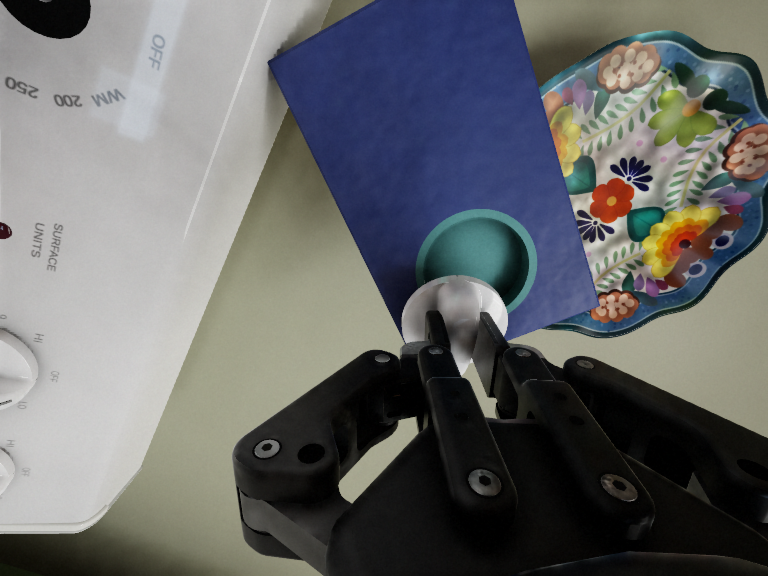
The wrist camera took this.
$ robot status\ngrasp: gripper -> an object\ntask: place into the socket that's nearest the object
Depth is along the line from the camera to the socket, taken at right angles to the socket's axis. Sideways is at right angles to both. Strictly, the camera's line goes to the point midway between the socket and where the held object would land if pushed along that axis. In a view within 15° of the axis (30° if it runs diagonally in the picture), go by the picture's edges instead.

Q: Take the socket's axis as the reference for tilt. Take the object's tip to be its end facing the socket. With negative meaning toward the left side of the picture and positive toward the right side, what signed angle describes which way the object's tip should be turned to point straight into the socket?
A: -5°

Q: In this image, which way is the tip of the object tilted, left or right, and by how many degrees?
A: Right, 5 degrees

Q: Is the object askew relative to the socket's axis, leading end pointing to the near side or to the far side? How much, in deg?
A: 9° to the near side

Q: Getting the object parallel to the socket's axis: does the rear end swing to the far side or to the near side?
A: near side

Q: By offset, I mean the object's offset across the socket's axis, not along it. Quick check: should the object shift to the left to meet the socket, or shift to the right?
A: It should shift to the right.

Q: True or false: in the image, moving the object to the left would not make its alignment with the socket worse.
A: False

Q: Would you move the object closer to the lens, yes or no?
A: Yes
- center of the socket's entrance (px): (475, 270)
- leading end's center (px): (452, 320)
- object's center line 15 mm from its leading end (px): (457, 339)
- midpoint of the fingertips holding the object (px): (454, 331)
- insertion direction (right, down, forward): [0.02, -0.33, 0.94]
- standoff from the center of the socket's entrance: 9.2 mm
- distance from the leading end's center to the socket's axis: 25.8 mm
